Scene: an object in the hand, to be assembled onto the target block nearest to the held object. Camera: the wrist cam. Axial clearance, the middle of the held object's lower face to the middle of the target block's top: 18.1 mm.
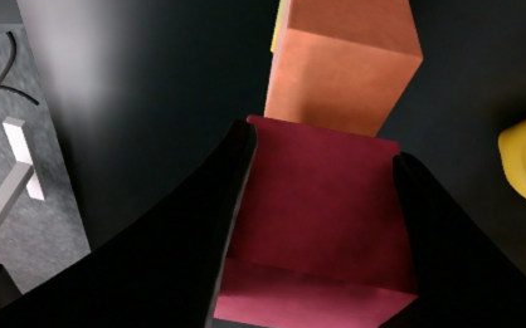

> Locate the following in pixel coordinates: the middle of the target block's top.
(334, 93)

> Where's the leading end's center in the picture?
(309, 169)

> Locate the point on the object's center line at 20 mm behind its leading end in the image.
(304, 239)

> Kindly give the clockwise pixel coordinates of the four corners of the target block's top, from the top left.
(286, 27), (426, 58), (371, 145), (262, 122)

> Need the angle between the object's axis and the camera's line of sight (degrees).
53

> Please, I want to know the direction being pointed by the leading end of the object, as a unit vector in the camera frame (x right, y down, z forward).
[0.13, -0.71, 0.69]

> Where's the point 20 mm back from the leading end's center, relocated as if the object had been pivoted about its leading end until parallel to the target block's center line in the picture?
(306, 240)

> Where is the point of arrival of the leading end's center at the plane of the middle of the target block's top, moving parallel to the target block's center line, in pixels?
(312, 119)

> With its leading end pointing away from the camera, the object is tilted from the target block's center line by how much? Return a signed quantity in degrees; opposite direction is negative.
+1

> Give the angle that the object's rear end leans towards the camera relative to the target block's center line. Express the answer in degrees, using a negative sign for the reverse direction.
+1

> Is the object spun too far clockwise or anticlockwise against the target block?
anticlockwise

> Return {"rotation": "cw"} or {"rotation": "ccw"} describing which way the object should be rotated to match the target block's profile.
{"rotation": "cw"}

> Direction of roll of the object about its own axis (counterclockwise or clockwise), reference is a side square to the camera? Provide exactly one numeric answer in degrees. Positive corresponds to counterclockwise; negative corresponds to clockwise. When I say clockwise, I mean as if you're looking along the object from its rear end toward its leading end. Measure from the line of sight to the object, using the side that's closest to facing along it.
-9

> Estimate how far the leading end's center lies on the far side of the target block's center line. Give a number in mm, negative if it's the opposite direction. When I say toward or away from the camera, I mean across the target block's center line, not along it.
+10.6

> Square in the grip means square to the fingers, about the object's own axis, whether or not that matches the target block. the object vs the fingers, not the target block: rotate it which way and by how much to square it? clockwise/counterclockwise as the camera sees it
clockwise, 2°
